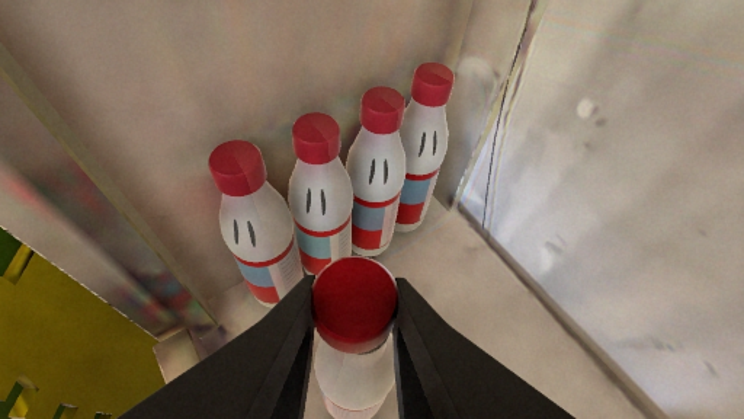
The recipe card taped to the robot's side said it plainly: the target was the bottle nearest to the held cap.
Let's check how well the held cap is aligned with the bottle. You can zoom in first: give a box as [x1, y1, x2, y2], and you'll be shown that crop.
[250, 229, 440, 419]
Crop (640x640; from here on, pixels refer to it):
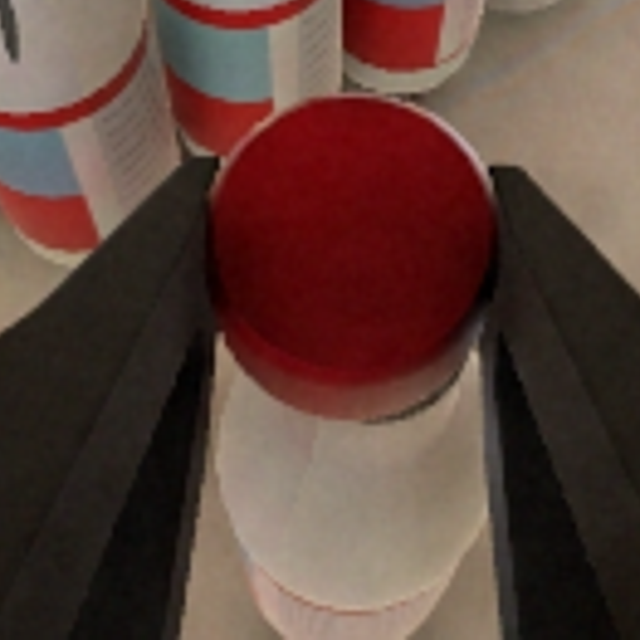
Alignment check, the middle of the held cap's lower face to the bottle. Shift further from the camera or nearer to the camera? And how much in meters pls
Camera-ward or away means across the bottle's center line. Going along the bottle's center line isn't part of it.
further, 0.0040 m
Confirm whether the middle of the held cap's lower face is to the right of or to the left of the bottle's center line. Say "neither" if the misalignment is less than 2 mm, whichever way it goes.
left
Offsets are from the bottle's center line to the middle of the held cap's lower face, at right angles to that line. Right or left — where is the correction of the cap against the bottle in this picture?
Right
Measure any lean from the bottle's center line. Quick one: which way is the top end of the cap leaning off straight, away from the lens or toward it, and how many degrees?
Toward the lens, 5.1°
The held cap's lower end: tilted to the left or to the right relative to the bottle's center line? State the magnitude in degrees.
right, 0.4°
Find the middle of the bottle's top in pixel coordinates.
[375, 321]
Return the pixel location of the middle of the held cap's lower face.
[351, 273]
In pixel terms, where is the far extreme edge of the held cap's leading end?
[366, 141]
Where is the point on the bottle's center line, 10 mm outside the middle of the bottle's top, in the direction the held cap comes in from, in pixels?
[379, 290]
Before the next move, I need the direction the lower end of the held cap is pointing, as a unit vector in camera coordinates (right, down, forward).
[-0.05, 0.49, 0.87]
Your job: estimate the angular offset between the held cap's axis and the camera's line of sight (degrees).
14.7°
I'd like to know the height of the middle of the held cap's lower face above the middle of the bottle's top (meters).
0.0249 m
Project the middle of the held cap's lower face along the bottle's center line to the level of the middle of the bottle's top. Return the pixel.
[345, 355]
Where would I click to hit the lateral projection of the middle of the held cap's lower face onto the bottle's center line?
[386, 235]
